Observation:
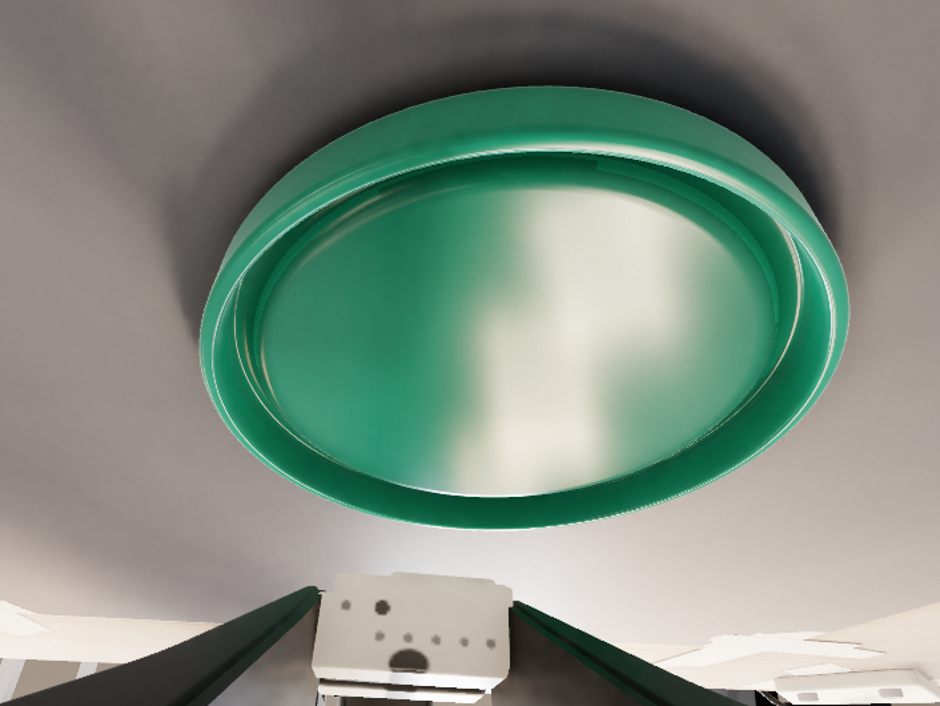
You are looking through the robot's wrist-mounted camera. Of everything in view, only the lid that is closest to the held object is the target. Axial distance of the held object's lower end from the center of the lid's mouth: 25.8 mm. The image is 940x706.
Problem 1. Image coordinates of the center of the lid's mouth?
(504, 423)
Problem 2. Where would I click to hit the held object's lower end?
(419, 595)
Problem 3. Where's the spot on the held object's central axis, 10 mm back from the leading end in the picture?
(415, 666)
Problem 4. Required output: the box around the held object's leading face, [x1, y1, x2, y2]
[338, 562, 512, 621]
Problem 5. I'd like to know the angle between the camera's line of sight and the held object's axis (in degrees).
72
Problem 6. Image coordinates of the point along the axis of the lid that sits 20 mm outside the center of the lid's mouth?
(509, 542)
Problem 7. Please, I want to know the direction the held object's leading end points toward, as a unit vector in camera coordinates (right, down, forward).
[0.04, -0.85, 0.52]
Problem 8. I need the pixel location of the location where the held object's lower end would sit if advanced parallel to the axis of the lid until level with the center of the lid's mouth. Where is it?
(425, 446)
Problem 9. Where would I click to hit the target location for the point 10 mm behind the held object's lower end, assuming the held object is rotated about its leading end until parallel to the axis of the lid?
(416, 666)
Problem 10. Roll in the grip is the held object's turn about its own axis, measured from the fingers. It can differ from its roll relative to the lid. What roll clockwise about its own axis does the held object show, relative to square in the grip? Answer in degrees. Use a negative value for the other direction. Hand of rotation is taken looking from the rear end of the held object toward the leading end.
0
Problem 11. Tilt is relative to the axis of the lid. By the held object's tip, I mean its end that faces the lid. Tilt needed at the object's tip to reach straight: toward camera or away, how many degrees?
Toward, 2°
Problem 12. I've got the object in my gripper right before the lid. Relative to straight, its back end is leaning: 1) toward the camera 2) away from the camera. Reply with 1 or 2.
1
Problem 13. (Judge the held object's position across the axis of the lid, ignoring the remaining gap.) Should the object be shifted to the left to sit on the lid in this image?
No
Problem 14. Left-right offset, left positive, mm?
13.1 mm
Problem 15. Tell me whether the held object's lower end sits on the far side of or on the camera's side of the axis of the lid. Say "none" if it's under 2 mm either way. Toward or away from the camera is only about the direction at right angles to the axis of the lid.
Far side
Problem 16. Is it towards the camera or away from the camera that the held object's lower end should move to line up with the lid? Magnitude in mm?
7.2 mm towards
